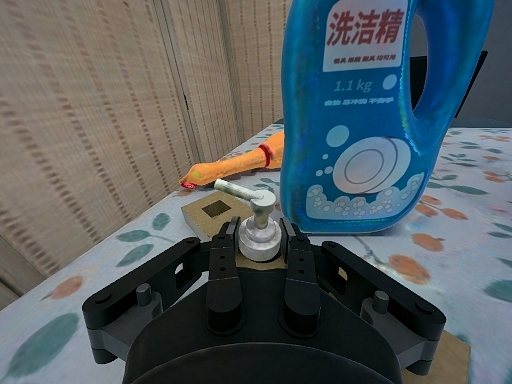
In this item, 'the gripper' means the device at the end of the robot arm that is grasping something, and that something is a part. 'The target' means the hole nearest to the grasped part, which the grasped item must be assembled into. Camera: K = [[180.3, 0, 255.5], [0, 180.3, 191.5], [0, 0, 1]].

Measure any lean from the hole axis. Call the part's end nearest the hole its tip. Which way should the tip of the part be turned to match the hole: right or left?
Right

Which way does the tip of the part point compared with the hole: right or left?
Left

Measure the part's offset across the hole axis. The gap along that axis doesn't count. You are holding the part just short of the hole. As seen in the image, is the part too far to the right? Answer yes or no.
No

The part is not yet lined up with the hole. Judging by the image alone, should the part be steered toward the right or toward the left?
Toward the right

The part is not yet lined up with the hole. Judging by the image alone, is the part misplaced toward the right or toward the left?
Toward the left

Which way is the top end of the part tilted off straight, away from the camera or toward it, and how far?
Toward the camera, 8 degrees
